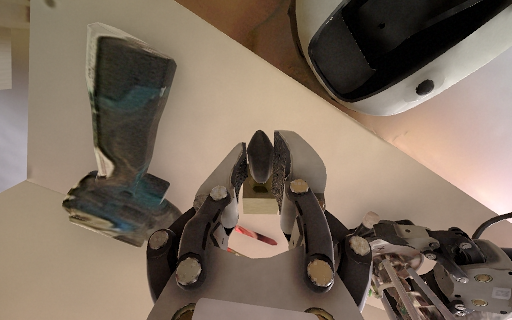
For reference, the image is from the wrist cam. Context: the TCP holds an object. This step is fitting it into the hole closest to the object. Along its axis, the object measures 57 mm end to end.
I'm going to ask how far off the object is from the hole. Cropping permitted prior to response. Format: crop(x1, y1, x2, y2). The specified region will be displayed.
crop(220, 110, 320, 210)
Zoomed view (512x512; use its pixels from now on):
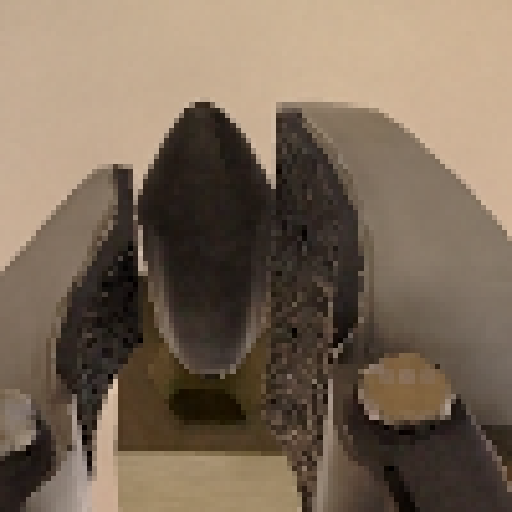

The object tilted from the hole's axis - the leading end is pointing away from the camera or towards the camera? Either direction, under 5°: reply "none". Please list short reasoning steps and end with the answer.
Leading end at (212, 366)
50 mm back along its center line: (204, 149)
If it were straight, that would be at (236, 196)
The difference has a component of 45.3 px away from the camera
At about 6.25 px/mm, that's 45.3 / 6.25 = 7.2 mm
Its rear end leans asin(7.2 / 50) = 8° that way, so its leading end points towards the camera
Answer: Towards

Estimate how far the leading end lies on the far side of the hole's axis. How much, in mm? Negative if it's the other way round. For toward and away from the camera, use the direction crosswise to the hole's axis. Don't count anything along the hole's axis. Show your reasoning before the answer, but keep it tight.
Leading end at (212, 366), hole at (211, 370)
Gap along the axis ≈ 2.7 mm
Pushed straight in, it lands at (211, 373)
Its miss has a component of 2.7 px towards the camera
Scale that way ≈ 5.27 px/mm
Offset = 2.7 / 5.27 = 0.5 mm
Answer: -0.5

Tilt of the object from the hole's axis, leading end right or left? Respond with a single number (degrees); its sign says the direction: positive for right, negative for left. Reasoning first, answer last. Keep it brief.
Leading end at (212, 366)
50 mm back along its center line: (204, 149)
If it were straight, that would be at (236, 196)
The difference has a component of 38.6 px left
At about 7.79 px/mm, that's 38.6 / 7.79 = 5.0 mm
Its rear end leans asin(5.0 / 50) = 6° that way, so its leading end points right
Answer: +6
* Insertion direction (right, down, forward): [-0.04, 0.53, 0.85]
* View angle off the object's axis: 34°
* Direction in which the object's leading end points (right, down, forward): [0.04, 0.65, 0.76]
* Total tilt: 10°
